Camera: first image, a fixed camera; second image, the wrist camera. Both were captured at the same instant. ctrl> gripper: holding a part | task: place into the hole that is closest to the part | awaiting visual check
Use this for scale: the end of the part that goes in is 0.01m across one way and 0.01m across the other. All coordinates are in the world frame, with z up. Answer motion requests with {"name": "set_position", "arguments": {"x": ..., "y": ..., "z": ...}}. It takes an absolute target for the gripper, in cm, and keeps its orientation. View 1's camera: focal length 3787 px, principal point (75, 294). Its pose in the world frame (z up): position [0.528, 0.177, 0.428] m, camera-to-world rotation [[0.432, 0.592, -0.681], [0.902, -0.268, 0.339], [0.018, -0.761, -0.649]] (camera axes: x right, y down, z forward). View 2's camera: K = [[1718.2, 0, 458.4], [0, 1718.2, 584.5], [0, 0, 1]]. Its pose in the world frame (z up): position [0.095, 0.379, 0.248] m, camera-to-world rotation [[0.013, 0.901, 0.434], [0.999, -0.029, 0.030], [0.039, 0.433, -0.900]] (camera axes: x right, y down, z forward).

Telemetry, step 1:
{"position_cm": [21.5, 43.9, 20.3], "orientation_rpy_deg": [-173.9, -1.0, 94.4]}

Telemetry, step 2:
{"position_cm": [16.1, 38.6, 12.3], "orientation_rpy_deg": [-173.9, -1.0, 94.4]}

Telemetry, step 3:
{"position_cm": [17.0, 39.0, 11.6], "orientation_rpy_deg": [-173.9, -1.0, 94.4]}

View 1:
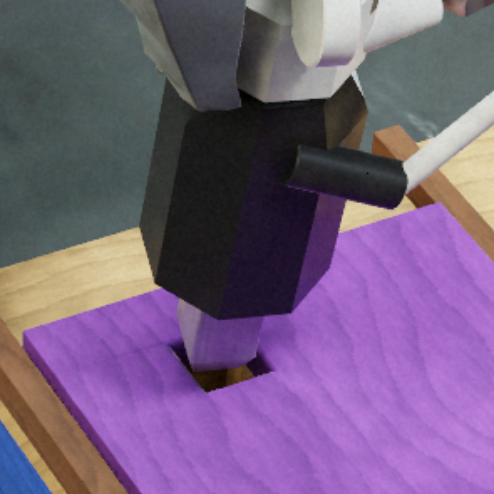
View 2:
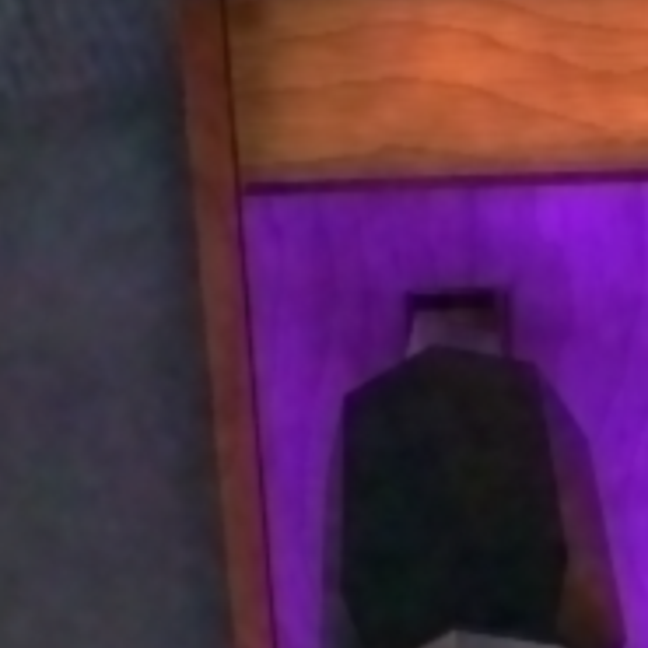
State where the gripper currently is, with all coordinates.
[17.0, 39.0, 11.6]
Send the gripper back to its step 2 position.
{"name": "set_position", "arguments": {"x": 16.1, "y": 38.6, "z": 12.3}}
